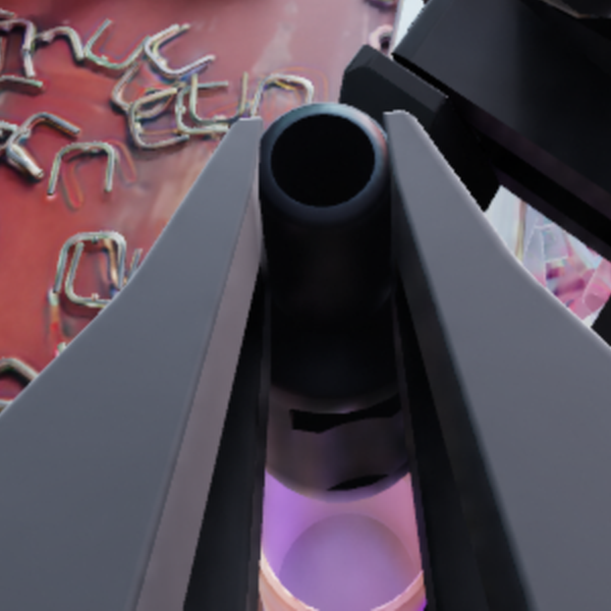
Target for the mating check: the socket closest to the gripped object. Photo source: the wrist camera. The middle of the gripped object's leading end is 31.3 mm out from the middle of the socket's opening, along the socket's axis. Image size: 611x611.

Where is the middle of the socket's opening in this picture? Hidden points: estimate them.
[345, 497]
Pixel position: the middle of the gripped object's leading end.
[338, 385]
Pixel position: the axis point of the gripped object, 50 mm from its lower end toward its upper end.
[323, 174]
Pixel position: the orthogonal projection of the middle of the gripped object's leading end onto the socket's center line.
[342, 417]
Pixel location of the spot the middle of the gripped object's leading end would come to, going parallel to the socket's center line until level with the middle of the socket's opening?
[341, 468]
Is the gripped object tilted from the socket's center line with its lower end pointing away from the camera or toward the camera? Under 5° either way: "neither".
neither
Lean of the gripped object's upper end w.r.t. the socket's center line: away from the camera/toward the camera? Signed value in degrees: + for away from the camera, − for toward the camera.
1
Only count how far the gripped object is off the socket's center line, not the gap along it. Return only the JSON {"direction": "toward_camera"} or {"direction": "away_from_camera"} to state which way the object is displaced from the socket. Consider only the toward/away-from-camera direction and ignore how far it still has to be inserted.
{"direction": "away_from_camera"}
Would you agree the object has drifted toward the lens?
No
